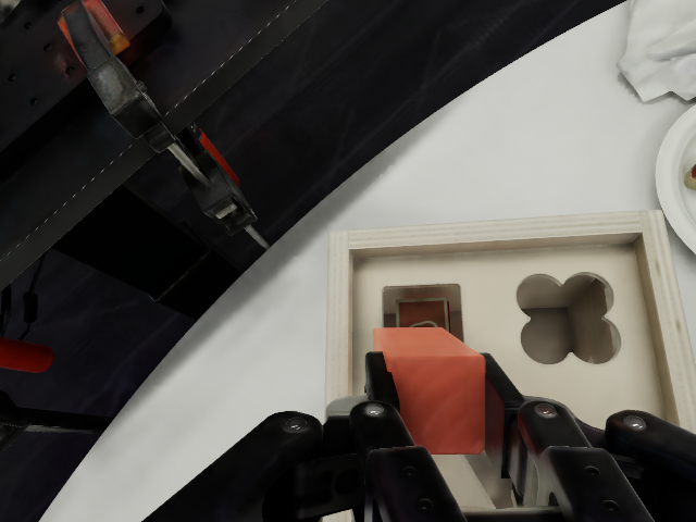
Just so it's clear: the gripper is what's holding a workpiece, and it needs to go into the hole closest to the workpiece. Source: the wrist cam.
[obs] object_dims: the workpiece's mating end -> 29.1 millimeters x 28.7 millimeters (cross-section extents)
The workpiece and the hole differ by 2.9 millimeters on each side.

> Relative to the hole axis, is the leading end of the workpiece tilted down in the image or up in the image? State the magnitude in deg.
19° up
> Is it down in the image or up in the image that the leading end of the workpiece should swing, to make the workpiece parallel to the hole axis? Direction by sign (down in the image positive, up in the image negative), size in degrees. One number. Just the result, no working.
+19
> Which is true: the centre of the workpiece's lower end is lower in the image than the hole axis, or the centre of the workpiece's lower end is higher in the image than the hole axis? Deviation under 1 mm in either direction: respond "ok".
Lower
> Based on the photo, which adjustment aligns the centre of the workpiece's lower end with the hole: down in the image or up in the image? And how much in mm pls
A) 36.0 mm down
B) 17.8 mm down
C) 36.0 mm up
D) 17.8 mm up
D
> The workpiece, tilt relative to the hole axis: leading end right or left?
Left
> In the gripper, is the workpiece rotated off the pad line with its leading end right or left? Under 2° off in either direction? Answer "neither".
neither
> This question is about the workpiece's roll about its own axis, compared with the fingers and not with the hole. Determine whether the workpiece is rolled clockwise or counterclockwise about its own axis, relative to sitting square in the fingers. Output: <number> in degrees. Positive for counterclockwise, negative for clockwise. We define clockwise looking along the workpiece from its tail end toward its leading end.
+1
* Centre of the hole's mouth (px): (422, 323)
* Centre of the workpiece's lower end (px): (408, 362)
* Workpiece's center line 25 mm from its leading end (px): (418, 376)
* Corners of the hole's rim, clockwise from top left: (381, 286), (460, 283), (465, 363), (382, 364)
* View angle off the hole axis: 12°
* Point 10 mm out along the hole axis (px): (421, 318)
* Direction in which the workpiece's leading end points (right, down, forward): [-0.02, -0.01, 1.00]
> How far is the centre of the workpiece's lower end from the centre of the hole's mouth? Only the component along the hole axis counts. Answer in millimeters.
Hard to tell when looking along the axis: probably 2 to 25 mm. A look from the side would help.
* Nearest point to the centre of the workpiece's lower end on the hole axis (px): (421, 319)
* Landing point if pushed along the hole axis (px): (409, 365)
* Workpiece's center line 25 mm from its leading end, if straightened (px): (404, 353)
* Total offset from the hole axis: 18.8 mm
